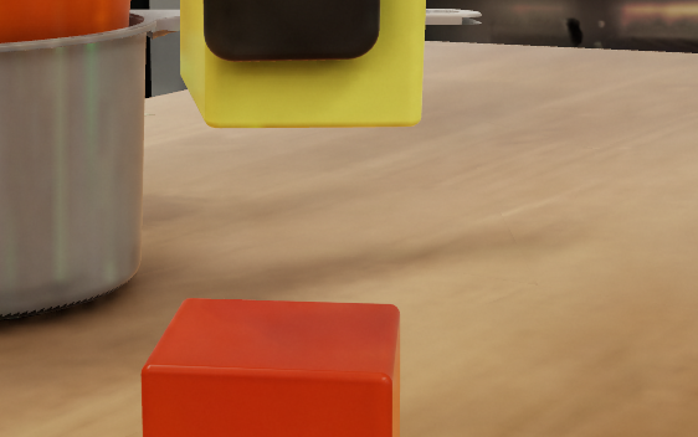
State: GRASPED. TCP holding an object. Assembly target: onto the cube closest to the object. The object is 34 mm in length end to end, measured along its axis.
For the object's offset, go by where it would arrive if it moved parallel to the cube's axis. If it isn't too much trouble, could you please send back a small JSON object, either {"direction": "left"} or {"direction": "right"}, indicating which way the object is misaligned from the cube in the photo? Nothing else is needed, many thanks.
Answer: {"direction": "right"}
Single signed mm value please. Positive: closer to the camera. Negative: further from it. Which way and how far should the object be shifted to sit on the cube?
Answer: 7.9
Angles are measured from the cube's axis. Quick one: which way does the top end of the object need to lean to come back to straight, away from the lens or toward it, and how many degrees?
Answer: Away from the lens, 7°
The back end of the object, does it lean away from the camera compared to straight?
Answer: No
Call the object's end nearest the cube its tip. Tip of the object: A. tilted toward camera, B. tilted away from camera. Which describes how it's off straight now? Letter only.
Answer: B
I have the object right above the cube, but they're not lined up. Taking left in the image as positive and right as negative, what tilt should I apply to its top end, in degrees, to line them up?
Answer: 2°
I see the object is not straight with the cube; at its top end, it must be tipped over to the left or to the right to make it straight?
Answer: It must be tipped to the left.
